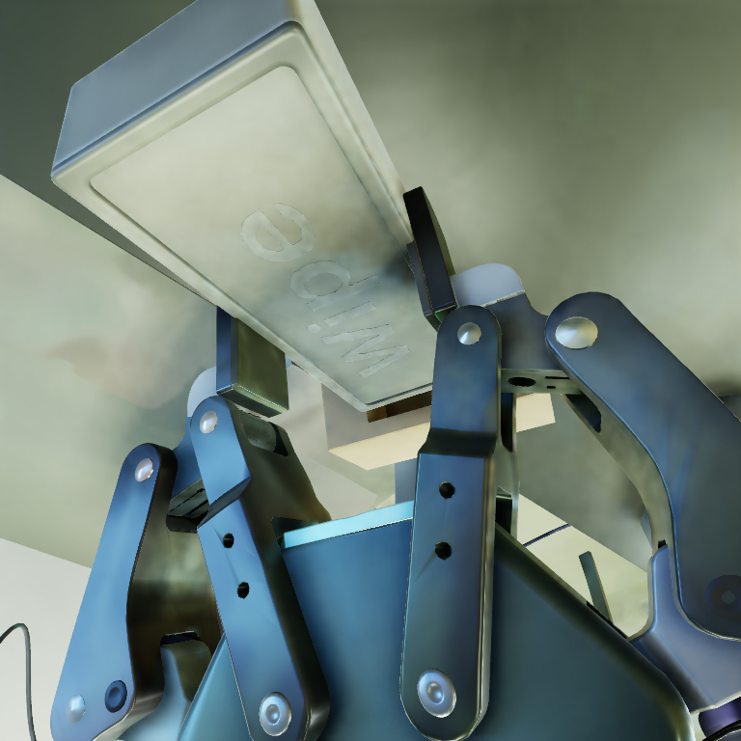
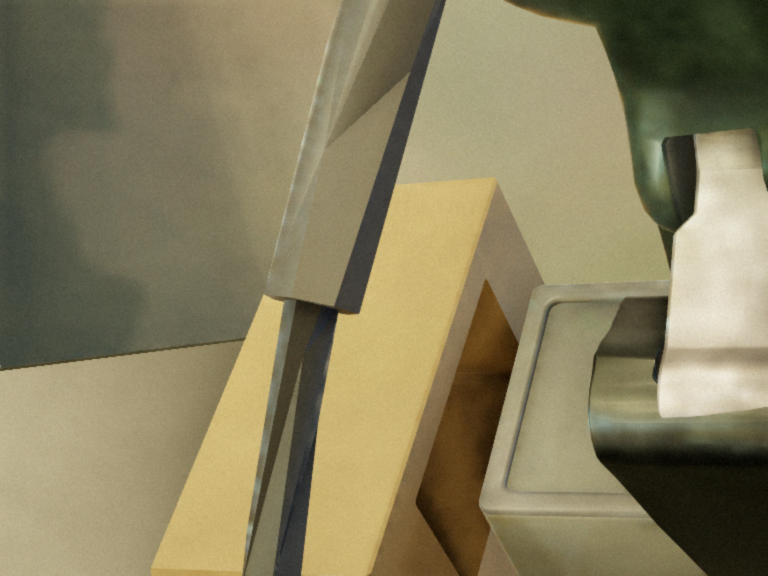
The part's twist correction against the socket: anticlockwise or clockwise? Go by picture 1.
The twist correction is clockwise.
